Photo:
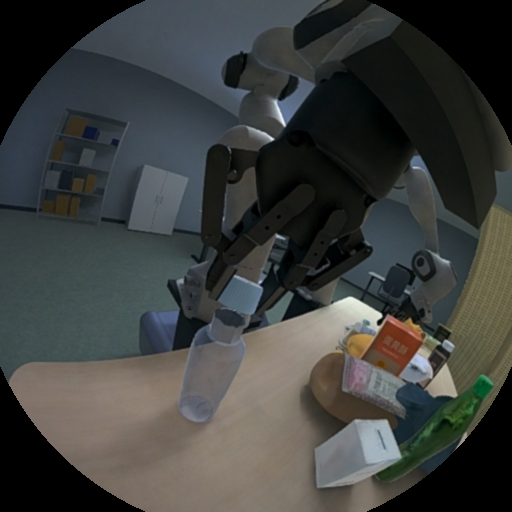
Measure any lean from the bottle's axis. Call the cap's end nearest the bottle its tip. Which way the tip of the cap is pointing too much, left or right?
It points too much to the left.
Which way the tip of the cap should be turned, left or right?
It should be turned to the right.
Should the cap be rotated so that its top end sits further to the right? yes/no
no
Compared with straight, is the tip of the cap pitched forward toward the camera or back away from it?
The tip is pitched forward toward the camera.
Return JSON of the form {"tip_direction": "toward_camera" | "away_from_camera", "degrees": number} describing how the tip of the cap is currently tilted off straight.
{"tip_direction": "toward_camera", "degrees": 16.5}
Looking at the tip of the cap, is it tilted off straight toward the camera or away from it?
Toward
